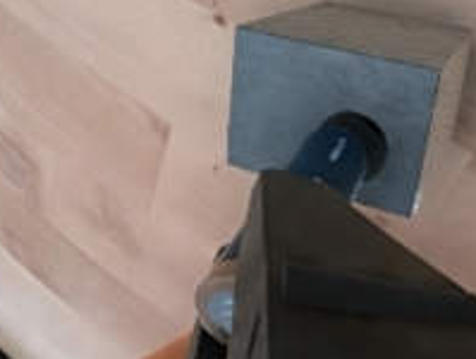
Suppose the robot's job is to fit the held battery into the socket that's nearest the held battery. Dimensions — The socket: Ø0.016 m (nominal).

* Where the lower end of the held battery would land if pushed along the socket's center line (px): (340, 151)
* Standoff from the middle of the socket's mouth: 3.6 mm
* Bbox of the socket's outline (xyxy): [315, 110, 388, 183]
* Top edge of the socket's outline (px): (351, 111)
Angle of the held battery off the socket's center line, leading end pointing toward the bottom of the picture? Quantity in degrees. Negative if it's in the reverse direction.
-4
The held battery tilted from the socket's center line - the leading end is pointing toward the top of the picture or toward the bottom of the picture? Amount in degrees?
Up, 4 degrees
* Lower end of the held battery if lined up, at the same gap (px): (345, 154)
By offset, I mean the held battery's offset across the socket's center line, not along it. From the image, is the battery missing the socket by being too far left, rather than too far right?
Yes
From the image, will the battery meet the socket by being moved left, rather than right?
No
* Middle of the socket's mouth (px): (351, 147)
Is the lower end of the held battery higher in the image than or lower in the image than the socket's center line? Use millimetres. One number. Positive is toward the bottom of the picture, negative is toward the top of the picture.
1.1
